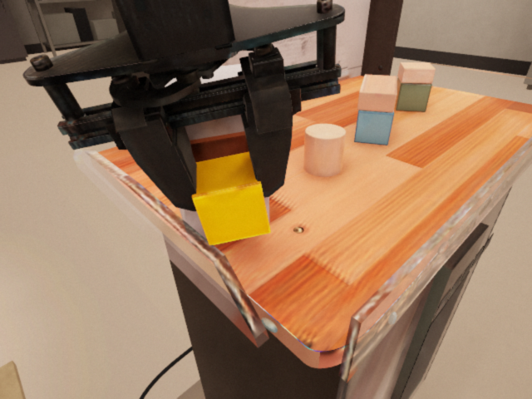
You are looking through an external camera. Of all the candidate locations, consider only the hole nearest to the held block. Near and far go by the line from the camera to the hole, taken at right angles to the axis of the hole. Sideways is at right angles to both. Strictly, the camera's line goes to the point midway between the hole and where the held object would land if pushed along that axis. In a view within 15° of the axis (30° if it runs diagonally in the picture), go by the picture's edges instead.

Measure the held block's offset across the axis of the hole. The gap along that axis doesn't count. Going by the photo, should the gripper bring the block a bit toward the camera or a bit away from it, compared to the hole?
A bit toward the camera, 4 mm.

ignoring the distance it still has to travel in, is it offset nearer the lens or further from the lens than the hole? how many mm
further from the lens, 4 mm

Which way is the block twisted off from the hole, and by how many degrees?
Counterclockwise, 8°

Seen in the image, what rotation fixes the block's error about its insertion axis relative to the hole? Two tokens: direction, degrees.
clockwise 8

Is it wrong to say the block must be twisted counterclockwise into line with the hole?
Yes

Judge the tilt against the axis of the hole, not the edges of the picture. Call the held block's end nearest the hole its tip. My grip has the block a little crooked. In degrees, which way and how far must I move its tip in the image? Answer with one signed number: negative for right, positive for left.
13°

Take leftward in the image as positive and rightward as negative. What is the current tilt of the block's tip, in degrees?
-13°

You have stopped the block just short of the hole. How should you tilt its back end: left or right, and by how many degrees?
Right, 13°
